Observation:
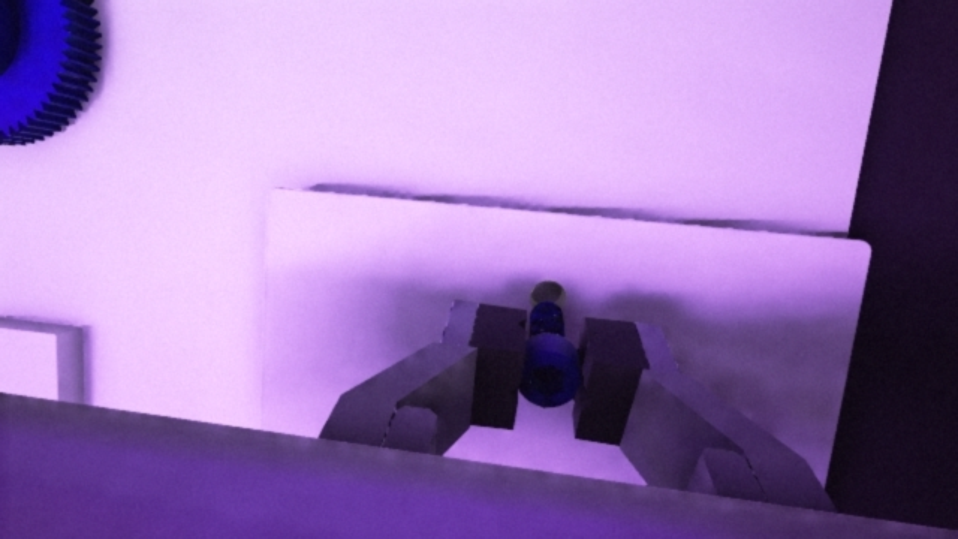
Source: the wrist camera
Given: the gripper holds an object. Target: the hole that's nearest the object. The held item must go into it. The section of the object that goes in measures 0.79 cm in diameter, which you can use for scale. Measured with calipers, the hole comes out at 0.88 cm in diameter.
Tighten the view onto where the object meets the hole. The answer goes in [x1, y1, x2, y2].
[460, 240, 620, 400]
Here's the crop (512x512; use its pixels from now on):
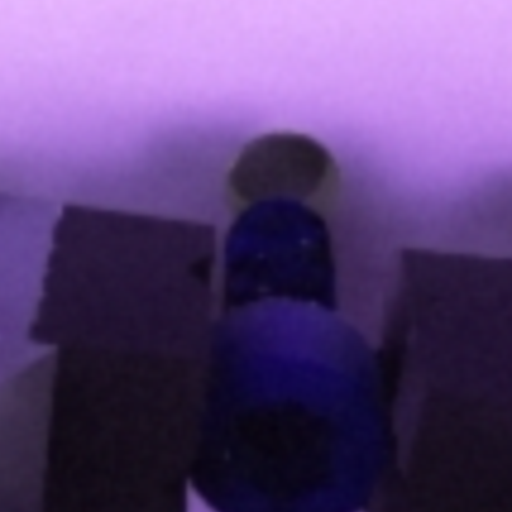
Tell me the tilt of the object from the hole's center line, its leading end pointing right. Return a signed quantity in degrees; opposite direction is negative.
2
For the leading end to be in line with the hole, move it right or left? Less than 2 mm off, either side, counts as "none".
none
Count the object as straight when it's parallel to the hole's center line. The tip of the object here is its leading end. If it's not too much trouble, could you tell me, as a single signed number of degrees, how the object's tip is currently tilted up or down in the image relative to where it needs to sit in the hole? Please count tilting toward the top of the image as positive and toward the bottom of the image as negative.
+14°
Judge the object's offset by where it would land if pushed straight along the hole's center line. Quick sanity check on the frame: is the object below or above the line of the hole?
Below
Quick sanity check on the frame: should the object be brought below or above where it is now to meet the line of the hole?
Above
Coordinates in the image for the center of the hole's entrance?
[283, 187]
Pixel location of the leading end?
[278, 243]
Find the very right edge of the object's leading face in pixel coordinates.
[331, 245]
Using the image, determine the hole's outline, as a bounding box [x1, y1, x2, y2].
[227, 132, 340, 242]
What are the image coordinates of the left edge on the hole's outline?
[227, 186]
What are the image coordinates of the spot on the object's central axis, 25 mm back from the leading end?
[282, 424]
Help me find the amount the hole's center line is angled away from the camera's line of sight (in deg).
11°
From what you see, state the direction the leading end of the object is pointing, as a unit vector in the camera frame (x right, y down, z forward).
[0.12, -0.35, 0.93]
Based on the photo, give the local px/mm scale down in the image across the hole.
12.4
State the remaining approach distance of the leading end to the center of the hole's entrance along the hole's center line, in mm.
Hard to tell when looking along the axis: roughly 0 to 12 mm. A side view would help.
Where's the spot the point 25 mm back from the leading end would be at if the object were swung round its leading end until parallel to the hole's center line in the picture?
[300, 334]
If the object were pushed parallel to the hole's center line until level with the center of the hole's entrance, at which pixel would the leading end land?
[274, 227]
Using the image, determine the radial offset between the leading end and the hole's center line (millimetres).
3.4 mm
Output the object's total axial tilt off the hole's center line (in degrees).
14°
